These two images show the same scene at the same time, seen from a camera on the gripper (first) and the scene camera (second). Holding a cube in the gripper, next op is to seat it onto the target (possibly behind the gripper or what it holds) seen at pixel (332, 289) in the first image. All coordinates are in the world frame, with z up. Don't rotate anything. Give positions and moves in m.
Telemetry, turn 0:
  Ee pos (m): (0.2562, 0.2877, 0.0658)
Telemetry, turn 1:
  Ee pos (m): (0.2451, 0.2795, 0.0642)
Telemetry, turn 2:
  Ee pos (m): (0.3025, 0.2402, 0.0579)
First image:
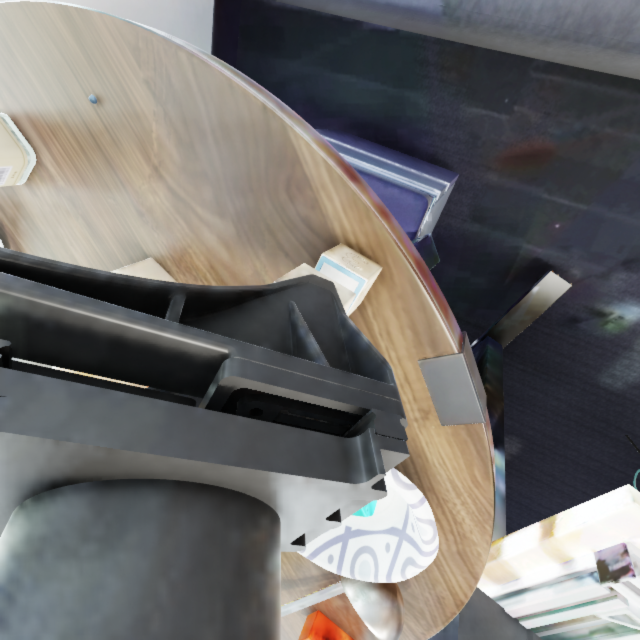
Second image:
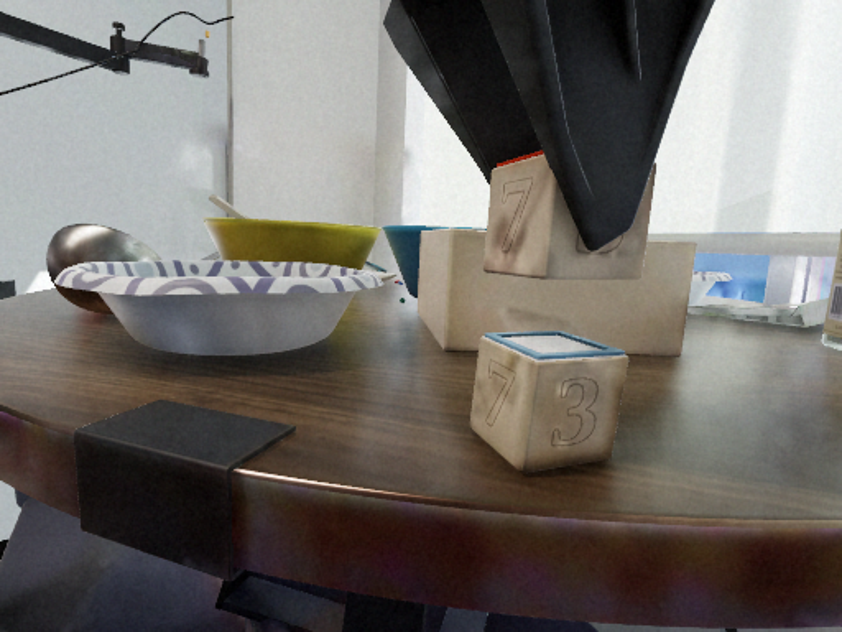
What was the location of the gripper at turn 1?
(0.2451, 0.2795, 0.0642)

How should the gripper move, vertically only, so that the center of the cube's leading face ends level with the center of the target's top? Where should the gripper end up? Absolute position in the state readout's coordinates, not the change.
(0.3025, 0.2402, 0.0400)
